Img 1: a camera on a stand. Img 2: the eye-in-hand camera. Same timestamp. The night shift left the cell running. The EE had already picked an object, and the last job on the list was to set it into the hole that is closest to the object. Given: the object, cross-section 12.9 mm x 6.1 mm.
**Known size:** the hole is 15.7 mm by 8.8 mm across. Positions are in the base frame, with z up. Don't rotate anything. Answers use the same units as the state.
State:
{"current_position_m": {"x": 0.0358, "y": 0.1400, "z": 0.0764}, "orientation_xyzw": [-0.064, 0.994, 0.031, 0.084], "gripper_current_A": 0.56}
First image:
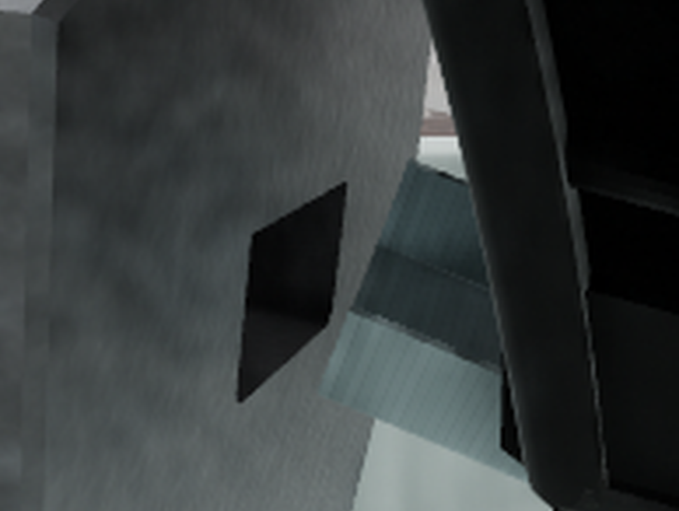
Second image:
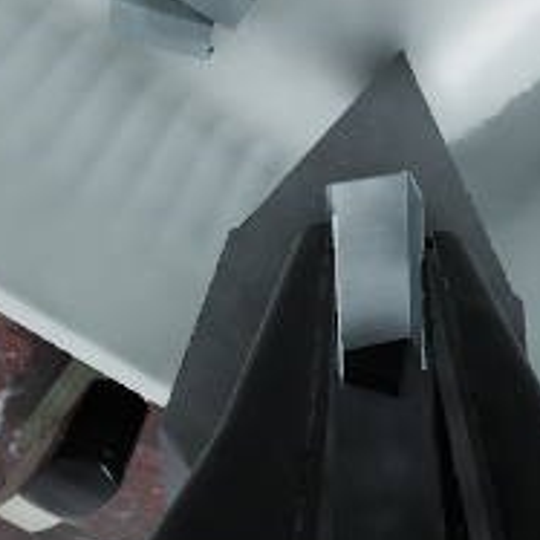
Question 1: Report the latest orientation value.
[-0.064, 0.994, 0.031, 0.084]
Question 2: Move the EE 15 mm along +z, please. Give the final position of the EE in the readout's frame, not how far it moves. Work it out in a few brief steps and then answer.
Now at {"x": 0.0358, "y": 0.1400, "z": 0.0764}
Move by {"x": 0.0000, "y": 0.0000, "z": 0.0150}
x: 0.0358 + 0.0000 = 0.0358
y: 0.1400 + 0.0000 = 0.1400
z: 0.0764 + 0.0150 = 0.0914
So: {"x": 0.0358, "y": 0.1400, "z": 0.0914}
